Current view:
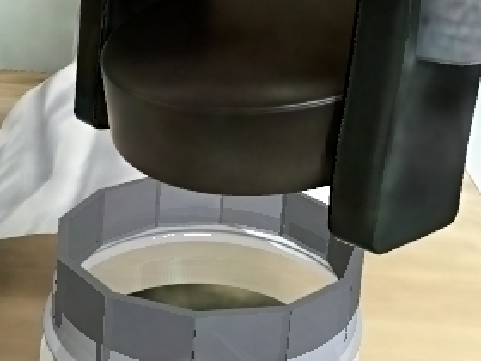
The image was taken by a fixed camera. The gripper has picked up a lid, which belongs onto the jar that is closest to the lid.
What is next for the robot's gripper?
Tilt the lid's upper end 9.7° right and 11.4° farther from the camera, pivoting on its leading end. Move the lid 7.4 mm left and 9.3 mm closer to the camera. Then push it straight on.
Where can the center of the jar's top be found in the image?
(213, 230)
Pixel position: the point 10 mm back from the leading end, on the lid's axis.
(266, 45)
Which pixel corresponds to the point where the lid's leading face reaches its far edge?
(269, 38)
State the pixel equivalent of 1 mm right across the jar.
6.6
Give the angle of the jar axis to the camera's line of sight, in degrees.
64.1°
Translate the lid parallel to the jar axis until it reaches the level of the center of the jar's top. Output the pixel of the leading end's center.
(262, 208)
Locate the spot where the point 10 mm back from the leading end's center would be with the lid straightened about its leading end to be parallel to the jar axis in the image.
(277, 42)
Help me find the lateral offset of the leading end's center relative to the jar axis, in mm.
11.9 mm
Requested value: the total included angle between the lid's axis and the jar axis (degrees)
14.9°
